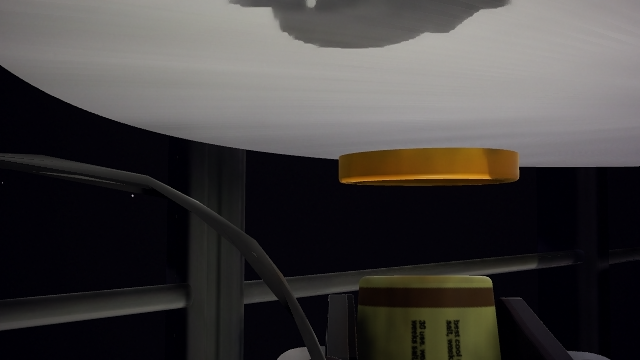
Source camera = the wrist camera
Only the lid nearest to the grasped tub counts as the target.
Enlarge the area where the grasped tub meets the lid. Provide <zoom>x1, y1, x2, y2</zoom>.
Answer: <zoom>330, 80, 610, 360</zoom>
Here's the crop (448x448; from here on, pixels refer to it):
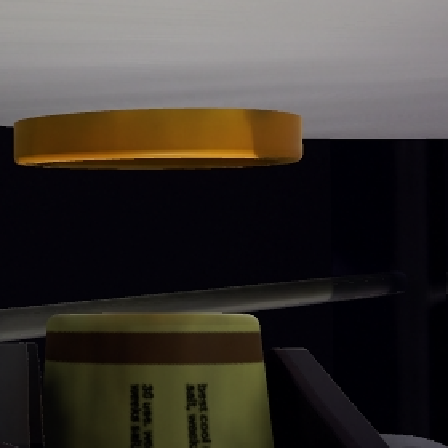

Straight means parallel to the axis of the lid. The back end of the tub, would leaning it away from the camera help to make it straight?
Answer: Yes

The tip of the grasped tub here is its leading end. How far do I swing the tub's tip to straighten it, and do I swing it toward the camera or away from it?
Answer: 7°, toward the camera

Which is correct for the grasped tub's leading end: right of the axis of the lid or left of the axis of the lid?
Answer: left

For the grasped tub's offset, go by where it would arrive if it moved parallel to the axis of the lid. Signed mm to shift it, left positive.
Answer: -0.8 mm

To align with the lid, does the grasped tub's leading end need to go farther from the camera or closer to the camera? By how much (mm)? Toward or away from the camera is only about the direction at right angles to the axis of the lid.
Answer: Hard to tell from this view: probably between 24.0 mm closer and 2.0 mm farther. I'd look again from closer, or from another side.

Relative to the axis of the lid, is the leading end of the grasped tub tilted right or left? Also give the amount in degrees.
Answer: left, 2 degrees

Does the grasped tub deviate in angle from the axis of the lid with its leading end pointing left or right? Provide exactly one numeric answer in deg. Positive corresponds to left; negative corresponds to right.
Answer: 2
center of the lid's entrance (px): (154, 163)
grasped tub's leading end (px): (150, 313)
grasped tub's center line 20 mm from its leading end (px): (154, 428)
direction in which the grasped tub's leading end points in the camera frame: [0.00, -0.98, 0.18]
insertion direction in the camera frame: [0.00, -1.00, 0.05]
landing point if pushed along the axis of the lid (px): (149, 163)
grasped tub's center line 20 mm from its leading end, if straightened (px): (151, 425)
